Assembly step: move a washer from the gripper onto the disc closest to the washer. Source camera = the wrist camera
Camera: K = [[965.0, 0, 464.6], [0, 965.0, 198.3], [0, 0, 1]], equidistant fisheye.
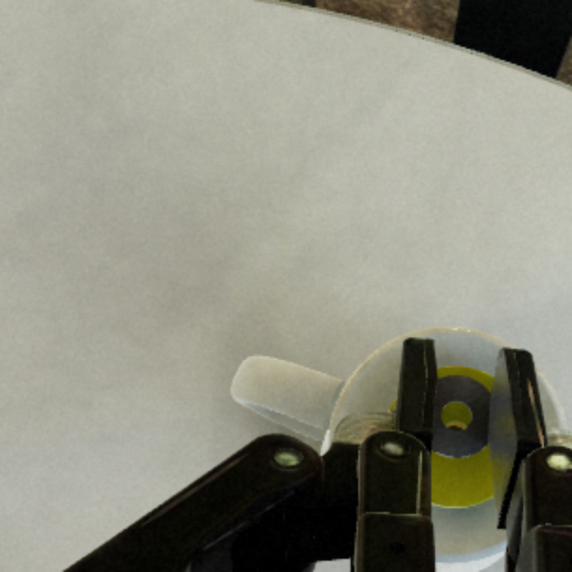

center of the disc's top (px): [456, 435]
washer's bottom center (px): [455, 417]
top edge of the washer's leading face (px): [455, 377]

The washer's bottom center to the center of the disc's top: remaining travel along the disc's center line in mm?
Hard to tell from nearly end-on: about 16 to 42 mm. A look from the side would help.
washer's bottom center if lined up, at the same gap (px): [464, 424]
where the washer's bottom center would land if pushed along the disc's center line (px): [449, 429]

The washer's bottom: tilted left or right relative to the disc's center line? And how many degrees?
Unclear from this view: probably between 9.0° left and 37.0° right. I'd look again from closer, or from another side.

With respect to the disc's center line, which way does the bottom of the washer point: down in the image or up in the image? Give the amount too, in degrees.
Unclear from this view: probably between 5.0° up and 42.0° down. A closer look or another angle would help.

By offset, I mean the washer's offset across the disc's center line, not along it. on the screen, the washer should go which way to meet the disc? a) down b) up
a

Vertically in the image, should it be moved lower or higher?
Lower
